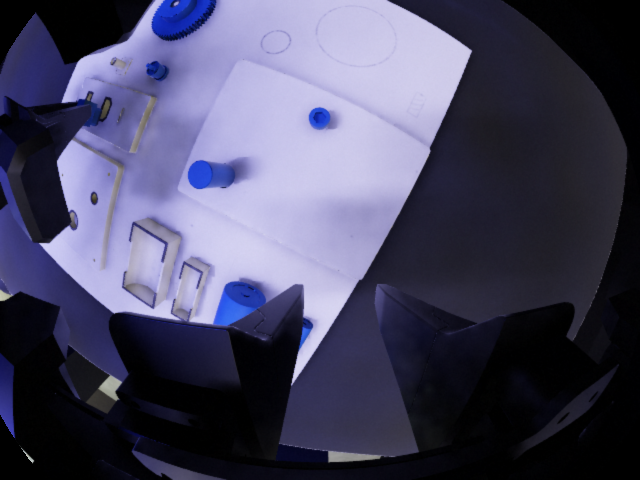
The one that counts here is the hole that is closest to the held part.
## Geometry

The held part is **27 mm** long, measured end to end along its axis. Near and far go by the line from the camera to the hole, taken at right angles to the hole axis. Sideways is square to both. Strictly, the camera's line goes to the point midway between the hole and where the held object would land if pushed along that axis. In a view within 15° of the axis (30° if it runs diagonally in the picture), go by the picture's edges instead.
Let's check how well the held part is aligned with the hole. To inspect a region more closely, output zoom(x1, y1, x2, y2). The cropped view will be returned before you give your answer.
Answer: zoom(40, 80, 140, 180)
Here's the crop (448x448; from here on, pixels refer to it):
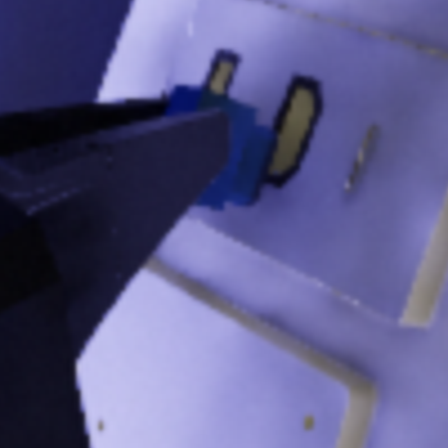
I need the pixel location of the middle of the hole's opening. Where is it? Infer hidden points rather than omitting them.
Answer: (291, 132)
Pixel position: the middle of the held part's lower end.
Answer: (258, 168)
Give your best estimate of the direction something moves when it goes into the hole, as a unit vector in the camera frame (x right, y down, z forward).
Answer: [0.01, -0.23, 0.97]
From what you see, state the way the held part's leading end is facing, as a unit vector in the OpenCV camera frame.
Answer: [-0.03, -0.14, 0.99]
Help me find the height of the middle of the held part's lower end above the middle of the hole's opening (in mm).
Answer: 5
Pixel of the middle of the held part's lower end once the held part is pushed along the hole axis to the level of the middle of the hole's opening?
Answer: (276, 172)
